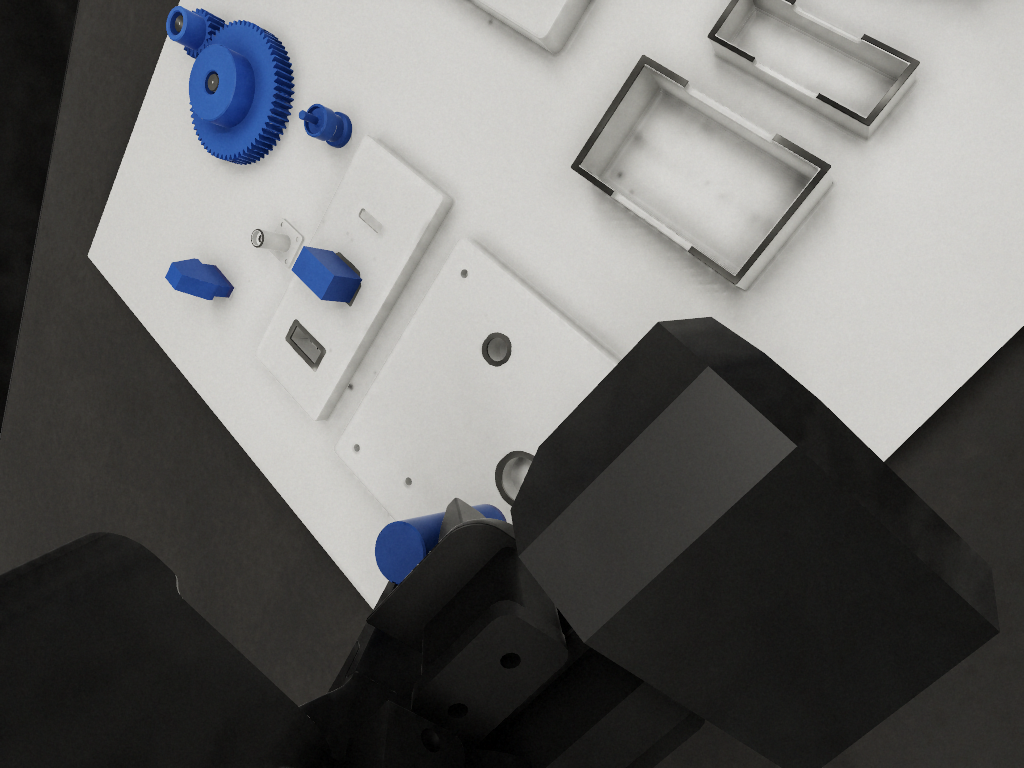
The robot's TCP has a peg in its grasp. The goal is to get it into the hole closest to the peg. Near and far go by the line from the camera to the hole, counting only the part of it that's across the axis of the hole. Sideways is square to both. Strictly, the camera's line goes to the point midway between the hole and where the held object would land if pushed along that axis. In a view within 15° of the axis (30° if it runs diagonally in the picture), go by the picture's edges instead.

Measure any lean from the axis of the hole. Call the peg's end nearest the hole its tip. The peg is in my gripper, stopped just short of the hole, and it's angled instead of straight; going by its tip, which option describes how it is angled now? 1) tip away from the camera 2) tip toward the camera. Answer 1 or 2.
1
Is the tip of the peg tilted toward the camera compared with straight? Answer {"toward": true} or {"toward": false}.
{"toward": false}
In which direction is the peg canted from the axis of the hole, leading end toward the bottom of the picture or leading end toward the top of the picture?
down
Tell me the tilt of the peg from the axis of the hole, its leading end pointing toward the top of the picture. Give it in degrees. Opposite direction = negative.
-5
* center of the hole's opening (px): (521, 480)
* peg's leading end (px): (486, 528)
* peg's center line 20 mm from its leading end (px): (456, 537)
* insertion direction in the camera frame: [0.48, -0.05, 0.87]
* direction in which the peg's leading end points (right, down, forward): [0.43, 0.08, 0.90]
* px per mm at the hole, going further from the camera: 2.3
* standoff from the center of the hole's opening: 26.3 mm
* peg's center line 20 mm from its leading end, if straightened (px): (452, 545)
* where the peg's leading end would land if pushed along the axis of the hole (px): (523, 510)
